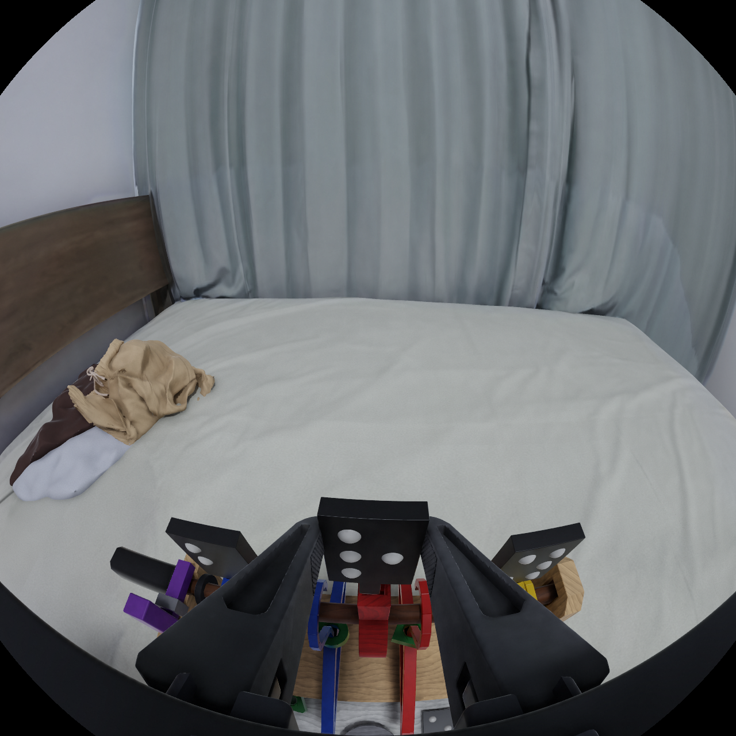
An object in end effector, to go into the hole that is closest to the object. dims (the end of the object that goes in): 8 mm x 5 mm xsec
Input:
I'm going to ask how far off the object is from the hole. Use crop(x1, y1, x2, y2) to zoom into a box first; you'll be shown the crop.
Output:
crop(320, 560, 420, 660)
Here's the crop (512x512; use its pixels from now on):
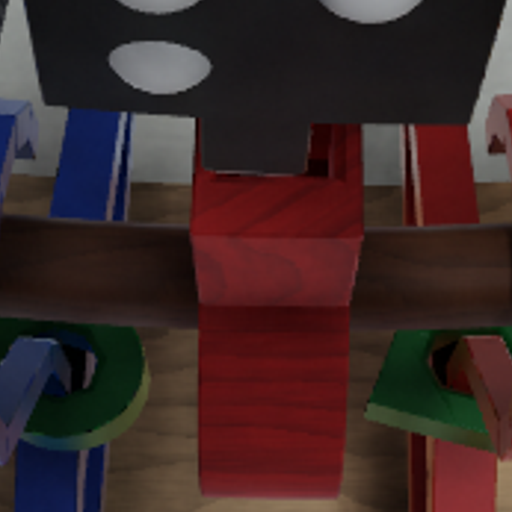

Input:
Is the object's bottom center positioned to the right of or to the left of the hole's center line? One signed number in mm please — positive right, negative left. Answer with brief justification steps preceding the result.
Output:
Bottom at (254, 158), hole at (278, 141)
Gap along the axis ≈ 7.9 mm
Pushed straight in, it lands at (254, 187)
Its miss has a component of 23.3 px left
Scale that way ≈ 12.16 px/mm
Offset = 23.3 / 12.16 = 1.9 mm
=> -1.9

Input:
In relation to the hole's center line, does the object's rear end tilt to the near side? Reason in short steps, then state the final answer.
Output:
If it were straight, the object would be seen about 19° from end-on
It's seen about 23° from end-on
Its rear end leans 23 - 19 = 4° to the far side, so its bottom points to the near side
=> No

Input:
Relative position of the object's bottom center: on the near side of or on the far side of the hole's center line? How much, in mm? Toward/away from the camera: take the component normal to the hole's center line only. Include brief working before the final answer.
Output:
Bottom at (254, 158), hole at (278, 141)
Gap along the axis ≈ 7.9 mm
Pushed straight in, it lands at (254, 187)
Its miss has a component of 46.2 px to the near side
Scale that way ≈ 10.49 px/mm
Offset = 46.2 / 10.49 = 4.4 mm
=> Near side, 4.4 mm

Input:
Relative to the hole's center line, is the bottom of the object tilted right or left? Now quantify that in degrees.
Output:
Left, 1°

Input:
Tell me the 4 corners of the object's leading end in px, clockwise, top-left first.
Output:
(211, 134), (300, 139), (298, 182), (207, 177)

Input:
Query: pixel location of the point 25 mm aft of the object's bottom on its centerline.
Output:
(261, 19)

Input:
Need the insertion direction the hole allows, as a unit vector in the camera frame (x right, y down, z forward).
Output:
[0.01, 0.86, 0.50]

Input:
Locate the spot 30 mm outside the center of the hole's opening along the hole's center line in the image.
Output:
(282, 2)

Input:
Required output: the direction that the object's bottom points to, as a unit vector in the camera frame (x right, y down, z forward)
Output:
[-0.01, 0.90, 0.44]

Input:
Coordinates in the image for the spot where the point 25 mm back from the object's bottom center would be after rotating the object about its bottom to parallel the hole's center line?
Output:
(253, 42)
